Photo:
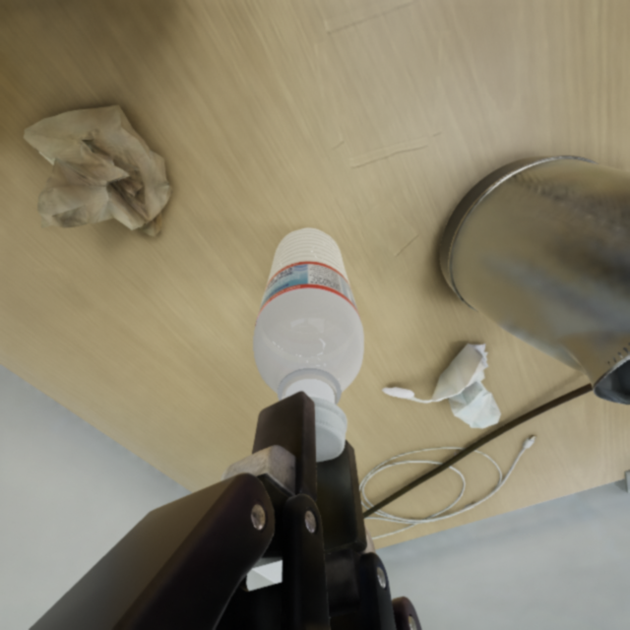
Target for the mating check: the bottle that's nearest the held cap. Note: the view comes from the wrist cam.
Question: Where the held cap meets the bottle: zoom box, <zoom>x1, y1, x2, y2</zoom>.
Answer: <zoom>250, 350, 370, 470</zoom>
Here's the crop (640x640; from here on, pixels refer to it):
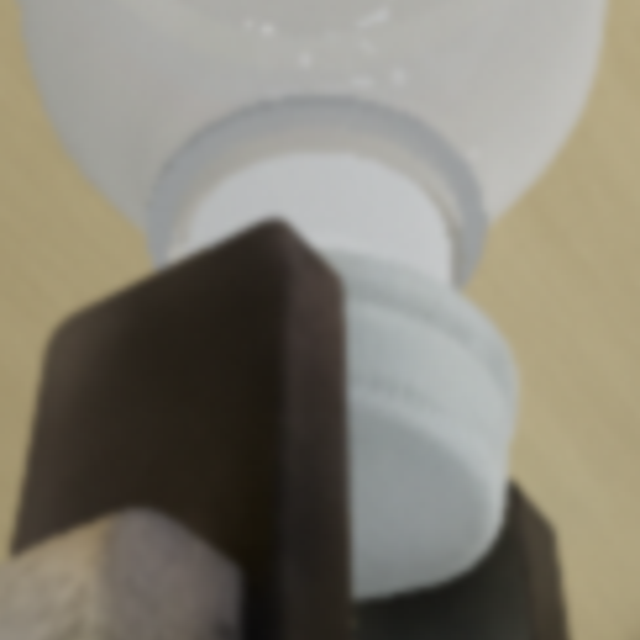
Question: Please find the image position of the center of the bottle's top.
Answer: (317, 336)
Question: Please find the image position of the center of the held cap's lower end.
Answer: (337, 367)
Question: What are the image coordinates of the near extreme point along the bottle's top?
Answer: (315, 233)
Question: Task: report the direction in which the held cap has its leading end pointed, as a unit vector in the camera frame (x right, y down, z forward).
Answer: [0.13, -0.57, 0.81]
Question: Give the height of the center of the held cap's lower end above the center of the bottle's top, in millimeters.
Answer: 3.2 mm
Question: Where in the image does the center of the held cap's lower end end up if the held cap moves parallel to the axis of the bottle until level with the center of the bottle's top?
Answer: (336, 335)
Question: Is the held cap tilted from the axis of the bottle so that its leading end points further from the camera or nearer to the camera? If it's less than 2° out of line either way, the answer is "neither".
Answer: Nearer
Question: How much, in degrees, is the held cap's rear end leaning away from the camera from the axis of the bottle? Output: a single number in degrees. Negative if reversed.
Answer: +4.3
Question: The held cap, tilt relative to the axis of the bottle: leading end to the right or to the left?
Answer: Right
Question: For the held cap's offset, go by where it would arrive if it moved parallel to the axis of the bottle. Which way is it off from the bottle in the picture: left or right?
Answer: Right
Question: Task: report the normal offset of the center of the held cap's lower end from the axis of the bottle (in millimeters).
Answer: 1.5 mm
